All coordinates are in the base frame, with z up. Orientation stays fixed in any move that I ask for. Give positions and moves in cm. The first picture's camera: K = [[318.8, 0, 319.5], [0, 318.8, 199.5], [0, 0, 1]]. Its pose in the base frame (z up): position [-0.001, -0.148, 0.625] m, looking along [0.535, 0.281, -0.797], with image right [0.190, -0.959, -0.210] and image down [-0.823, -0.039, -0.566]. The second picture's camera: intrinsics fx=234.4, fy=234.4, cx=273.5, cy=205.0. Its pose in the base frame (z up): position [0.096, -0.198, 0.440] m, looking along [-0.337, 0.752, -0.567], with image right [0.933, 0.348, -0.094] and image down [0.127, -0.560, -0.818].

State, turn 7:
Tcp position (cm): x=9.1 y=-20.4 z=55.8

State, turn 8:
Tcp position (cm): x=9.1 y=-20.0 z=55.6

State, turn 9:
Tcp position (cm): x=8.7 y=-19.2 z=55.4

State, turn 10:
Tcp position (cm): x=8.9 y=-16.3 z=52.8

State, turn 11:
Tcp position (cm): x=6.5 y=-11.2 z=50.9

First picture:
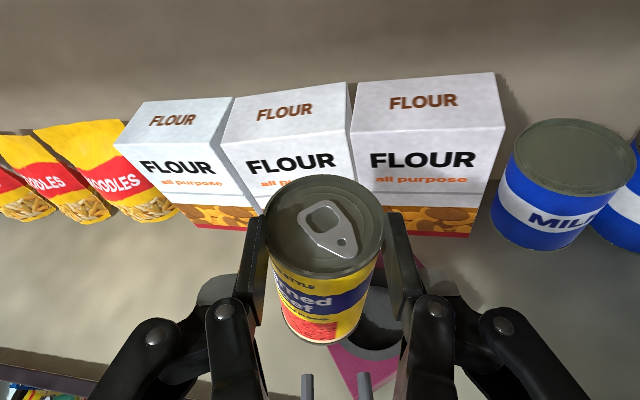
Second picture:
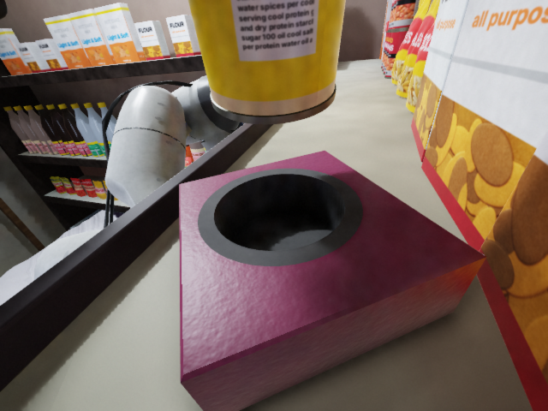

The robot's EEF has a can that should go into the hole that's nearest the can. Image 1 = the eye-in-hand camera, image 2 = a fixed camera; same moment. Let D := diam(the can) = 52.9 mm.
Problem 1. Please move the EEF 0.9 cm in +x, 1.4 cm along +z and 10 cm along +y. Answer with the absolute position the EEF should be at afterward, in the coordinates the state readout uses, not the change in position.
x=7.4 y=-1.2 z=52.3
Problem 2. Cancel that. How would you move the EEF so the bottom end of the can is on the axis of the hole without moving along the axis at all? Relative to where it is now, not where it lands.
x=0.9 y=-2.9 z=0.0
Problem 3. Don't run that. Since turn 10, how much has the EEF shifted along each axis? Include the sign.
x=-2.4 y=5.1 z=-1.9
